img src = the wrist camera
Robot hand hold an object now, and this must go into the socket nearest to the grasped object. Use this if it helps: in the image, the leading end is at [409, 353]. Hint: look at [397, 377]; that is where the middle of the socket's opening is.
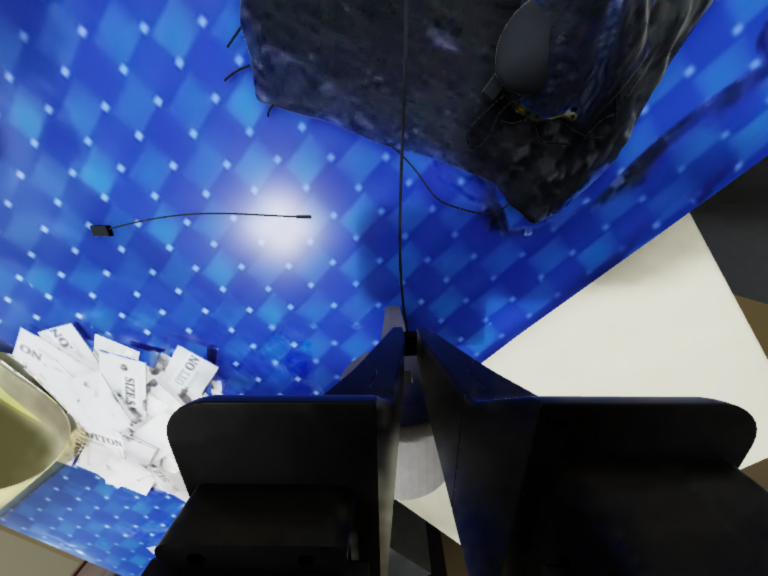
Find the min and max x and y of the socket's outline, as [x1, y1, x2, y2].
[383, 370, 412, 384]
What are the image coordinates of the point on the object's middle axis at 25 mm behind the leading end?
[411, 305]
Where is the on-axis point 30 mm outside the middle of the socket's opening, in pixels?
[394, 316]
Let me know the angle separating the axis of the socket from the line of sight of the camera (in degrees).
50
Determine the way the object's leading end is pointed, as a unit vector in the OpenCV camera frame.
[0.02, 0.88, 0.48]
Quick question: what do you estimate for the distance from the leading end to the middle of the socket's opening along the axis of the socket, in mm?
10.8
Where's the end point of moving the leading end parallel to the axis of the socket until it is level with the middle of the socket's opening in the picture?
[409, 374]
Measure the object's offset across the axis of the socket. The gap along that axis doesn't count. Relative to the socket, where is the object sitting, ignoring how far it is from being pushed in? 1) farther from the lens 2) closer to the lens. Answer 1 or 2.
1
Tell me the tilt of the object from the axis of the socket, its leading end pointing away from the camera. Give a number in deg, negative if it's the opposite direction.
8
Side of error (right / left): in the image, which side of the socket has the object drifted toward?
Right
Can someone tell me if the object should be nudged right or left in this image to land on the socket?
It should be nudged left.
